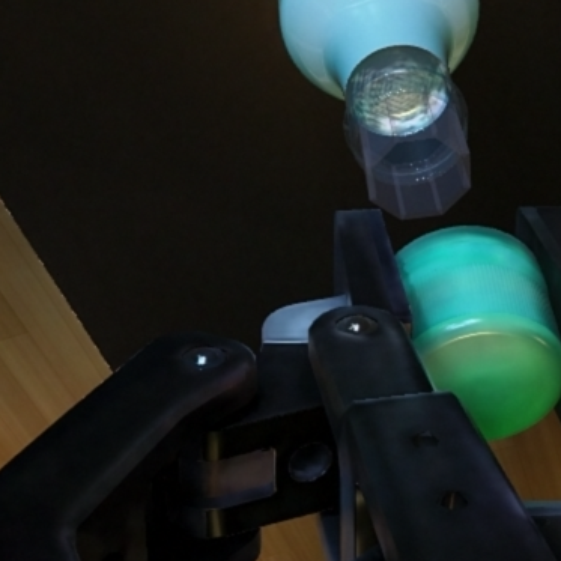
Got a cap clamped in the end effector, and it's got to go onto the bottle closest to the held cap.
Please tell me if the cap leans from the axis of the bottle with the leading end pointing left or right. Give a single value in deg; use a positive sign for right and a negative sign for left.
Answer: 1

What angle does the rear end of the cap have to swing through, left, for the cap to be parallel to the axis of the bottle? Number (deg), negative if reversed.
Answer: -1

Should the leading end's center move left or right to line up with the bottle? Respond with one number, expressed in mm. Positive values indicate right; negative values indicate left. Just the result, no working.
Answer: -2

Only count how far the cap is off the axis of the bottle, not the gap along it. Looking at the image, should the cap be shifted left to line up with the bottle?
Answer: Yes

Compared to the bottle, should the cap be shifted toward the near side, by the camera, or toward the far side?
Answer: Toward the far side, 5 mm.

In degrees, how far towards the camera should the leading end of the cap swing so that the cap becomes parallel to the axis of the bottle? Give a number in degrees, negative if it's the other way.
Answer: 0

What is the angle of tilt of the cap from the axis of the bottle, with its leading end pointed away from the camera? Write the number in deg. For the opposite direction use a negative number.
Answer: 0

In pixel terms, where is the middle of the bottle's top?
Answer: [418, 177]

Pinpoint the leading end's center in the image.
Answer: [459, 290]

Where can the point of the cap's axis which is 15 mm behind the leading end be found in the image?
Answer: [475, 359]

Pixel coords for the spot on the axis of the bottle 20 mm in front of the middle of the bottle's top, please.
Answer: [435, 243]

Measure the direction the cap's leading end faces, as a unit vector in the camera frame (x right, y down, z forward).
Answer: [-0.03, -0.57, 0.82]

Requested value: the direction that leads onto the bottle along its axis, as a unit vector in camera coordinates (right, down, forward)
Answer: [-0.04, -0.57, 0.82]

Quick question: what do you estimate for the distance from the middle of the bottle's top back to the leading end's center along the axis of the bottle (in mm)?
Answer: 38

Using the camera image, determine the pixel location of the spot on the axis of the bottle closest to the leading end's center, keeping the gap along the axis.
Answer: [452, 316]

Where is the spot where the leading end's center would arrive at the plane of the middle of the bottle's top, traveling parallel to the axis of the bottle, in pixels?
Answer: [423, 152]

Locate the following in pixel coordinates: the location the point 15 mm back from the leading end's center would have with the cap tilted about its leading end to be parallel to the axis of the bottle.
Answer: [477, 359]
